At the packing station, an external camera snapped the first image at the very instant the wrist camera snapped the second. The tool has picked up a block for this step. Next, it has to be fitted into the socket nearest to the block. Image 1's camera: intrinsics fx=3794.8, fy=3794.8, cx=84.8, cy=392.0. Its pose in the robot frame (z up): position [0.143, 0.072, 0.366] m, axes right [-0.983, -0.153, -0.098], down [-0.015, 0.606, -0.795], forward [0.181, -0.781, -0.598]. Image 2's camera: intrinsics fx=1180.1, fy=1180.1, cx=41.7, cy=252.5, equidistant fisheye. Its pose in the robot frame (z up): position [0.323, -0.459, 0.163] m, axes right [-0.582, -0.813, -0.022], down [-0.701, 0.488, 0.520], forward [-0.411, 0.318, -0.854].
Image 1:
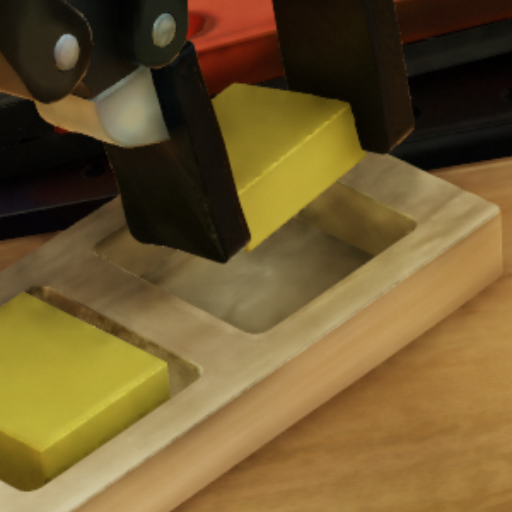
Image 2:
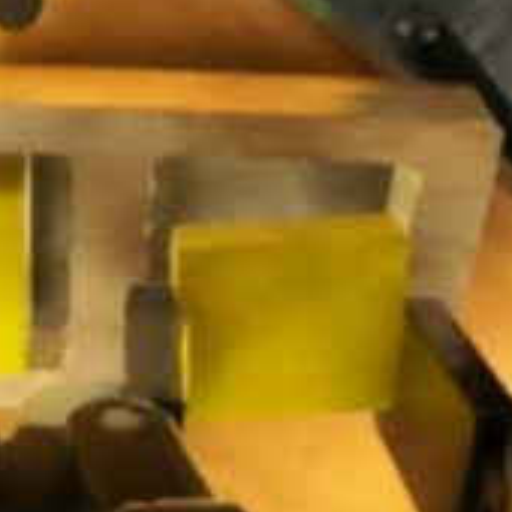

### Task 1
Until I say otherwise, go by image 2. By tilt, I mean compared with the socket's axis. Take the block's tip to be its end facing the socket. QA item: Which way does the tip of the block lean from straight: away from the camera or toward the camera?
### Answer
The tip leans 11° away from the camera.
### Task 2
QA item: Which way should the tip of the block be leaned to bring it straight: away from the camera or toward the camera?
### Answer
The tip should be leaned 11° toward the camera.
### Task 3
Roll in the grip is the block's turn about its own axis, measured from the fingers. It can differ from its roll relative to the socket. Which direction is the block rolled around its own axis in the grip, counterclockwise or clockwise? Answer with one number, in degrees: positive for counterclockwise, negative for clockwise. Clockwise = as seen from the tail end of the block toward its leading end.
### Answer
7
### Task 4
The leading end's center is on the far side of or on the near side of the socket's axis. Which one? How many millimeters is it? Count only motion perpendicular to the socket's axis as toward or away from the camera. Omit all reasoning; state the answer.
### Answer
0.3 mm to the near side
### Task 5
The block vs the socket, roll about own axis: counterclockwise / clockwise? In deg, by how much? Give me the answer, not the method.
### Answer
6° counterclockwise
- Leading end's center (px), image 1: (249, 193)
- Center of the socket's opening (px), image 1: (255, 237)
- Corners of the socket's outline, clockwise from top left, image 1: (86, 251), (253, 144), (424, 223), (257, 337)
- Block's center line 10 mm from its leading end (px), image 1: (234, 139)
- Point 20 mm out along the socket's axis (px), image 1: (246, 134)
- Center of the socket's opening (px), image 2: (275, 272)
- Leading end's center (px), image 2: (281, 304)
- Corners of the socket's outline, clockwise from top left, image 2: (154, 154), (421, 164), (378, 376), (137, 372)
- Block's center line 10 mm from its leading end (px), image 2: (292, 332)
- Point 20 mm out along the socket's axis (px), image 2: (295, 351)
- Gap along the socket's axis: 8.8 mm
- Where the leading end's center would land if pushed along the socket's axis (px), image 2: (273, 271)
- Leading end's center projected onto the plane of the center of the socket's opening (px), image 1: (253, 238)
